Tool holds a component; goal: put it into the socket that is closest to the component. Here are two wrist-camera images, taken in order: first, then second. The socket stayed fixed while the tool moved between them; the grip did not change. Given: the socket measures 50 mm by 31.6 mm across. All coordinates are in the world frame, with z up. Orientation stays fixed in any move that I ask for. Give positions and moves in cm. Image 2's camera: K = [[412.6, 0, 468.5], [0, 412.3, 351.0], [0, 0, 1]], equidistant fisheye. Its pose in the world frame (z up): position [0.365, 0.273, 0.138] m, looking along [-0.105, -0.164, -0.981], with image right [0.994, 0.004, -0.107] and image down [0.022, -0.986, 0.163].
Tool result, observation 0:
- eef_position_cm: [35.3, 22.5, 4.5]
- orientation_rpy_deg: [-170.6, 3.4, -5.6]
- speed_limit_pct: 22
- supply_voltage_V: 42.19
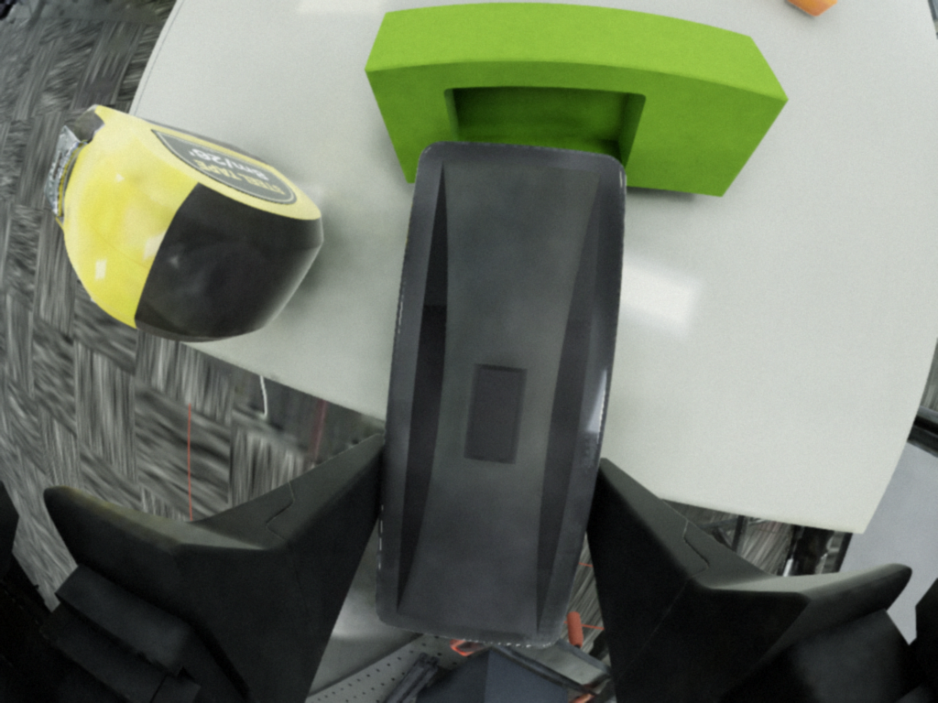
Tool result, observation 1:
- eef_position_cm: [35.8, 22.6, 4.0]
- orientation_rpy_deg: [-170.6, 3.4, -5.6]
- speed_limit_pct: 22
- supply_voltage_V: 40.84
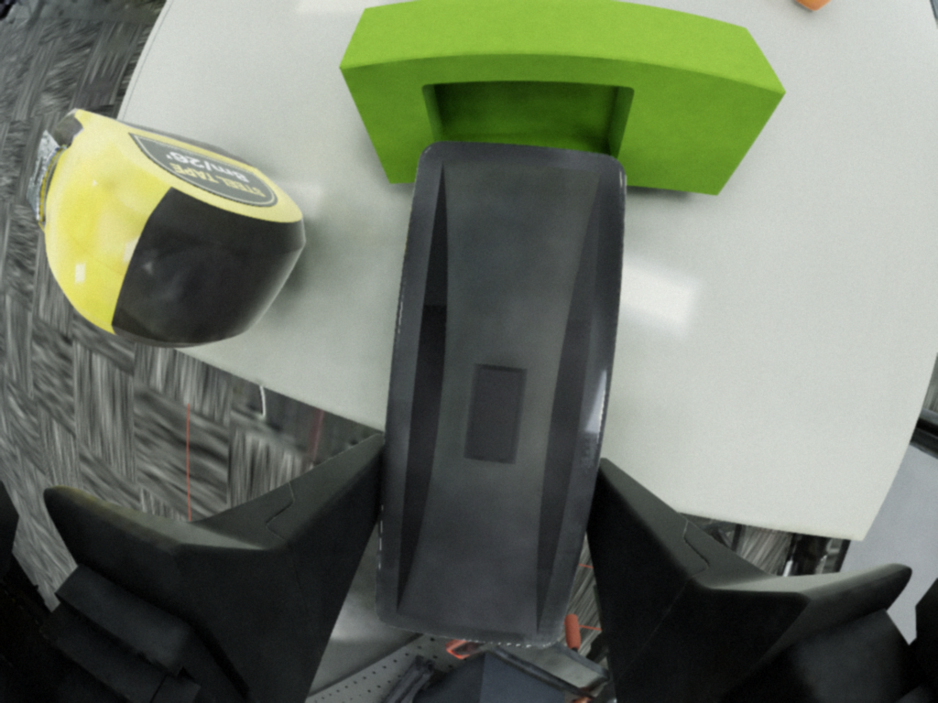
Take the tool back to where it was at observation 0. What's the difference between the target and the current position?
[-0.5, -0.1, 0.5]
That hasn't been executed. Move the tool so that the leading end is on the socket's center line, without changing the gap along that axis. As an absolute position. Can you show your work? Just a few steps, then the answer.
Now at [35.8, 22.6, 4.0]
Move by [0.1, 0.4, 0.8]
x: 35.8 + 0.1 = 35.9
y: 22.6 + 0.4 = 23.0
z: 4.0 + 0.8 = 4.8
So: [35.9, 23.0, 4.8]
